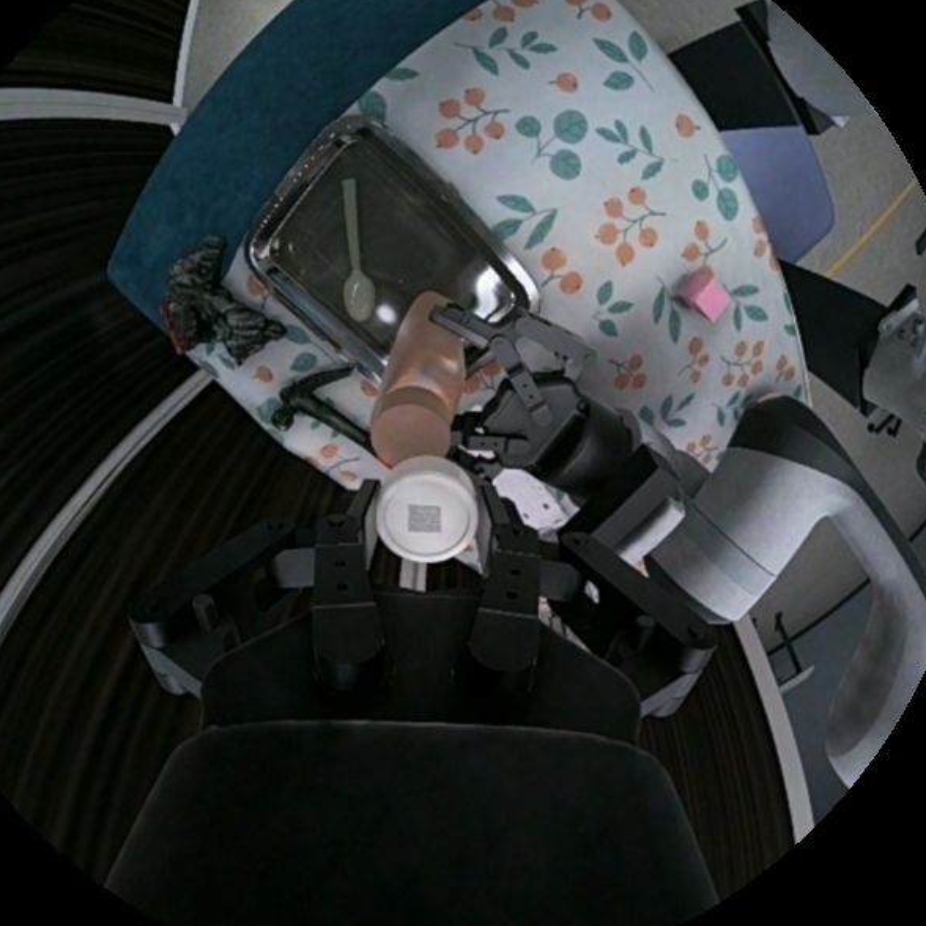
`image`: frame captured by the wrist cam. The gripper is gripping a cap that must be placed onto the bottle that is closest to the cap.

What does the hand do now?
Tilt the cap's rear end 19° to the far side, pivoting on its leading end. Shift the cap 10 mm left and 14 mm to the near side. Then slide it straight on.
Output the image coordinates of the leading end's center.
(427, 500)
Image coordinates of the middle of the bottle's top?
(410, 440)
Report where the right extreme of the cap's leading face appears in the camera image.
(474, 504)
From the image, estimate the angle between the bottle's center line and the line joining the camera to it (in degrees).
35
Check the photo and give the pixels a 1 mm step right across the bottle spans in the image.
2.2
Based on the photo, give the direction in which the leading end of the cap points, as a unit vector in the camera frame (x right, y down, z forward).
[0.02, -0.26, 0.96]
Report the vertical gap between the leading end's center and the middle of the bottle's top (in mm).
25
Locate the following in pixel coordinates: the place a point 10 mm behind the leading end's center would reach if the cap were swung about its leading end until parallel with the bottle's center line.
(426, 517)
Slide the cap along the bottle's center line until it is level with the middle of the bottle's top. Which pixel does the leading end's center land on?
(429, 465)
